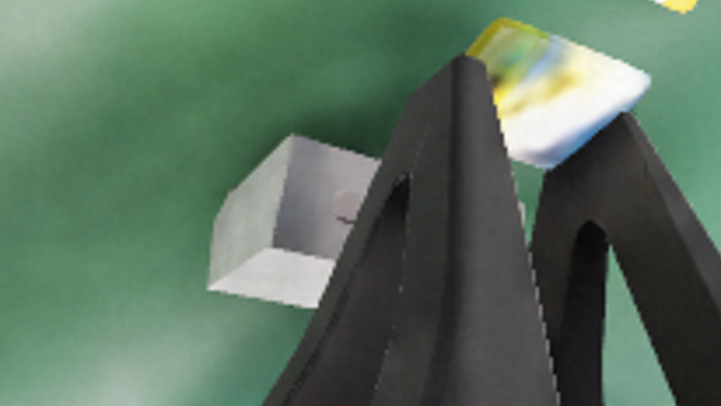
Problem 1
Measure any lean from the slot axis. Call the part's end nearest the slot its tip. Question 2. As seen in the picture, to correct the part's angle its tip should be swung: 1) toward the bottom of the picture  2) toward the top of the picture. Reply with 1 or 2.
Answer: 2

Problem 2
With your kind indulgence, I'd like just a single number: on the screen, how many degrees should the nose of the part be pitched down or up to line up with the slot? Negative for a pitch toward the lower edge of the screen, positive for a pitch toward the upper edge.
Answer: +11.2°

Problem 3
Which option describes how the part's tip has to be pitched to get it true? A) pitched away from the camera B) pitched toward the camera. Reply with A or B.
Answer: A

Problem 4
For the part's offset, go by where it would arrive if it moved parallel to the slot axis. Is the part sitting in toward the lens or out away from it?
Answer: out

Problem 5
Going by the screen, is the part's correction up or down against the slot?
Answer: The correction is down on the screen.

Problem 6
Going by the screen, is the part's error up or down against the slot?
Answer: The error is up on the screen.
